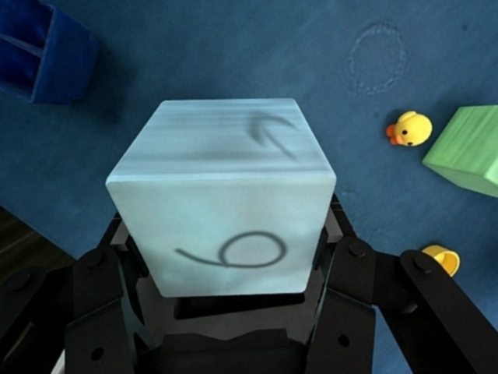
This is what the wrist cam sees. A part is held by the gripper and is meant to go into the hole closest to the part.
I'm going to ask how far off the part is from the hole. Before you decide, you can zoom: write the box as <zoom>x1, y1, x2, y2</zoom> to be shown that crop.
<zoom>110, 40, 410, 340</zoom>
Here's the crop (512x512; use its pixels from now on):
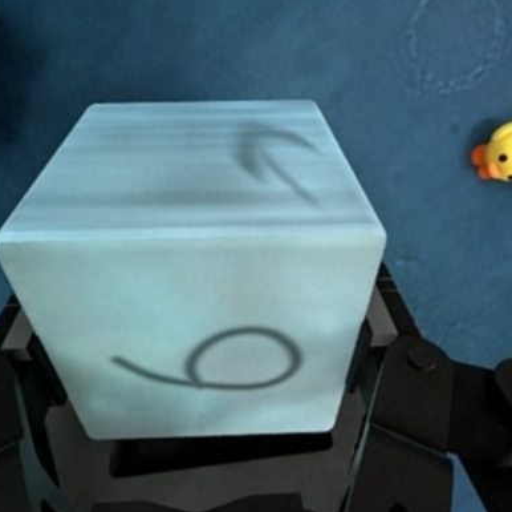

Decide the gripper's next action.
Swing the part's tail end 11° to the near side, pivoting on its leading end. Turn it 5° counterclockwise, as seen from its tail end. Then guide it straight in.

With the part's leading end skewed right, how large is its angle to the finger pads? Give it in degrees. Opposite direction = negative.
-1

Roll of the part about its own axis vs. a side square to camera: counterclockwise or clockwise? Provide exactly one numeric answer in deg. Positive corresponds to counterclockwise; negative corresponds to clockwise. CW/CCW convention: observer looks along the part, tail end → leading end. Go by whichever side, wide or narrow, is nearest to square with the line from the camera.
-2
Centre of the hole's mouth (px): (214, 356)
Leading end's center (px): (212, 338)
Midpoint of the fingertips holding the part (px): (207, 263)
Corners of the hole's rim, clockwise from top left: (121, 284), (288, 270), (335, 449), (107, 479)
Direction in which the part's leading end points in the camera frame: [-0.01, 0.78, 0.63]
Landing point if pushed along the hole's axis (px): (213, 355)
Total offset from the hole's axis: 0.1 cm
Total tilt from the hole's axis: 11°
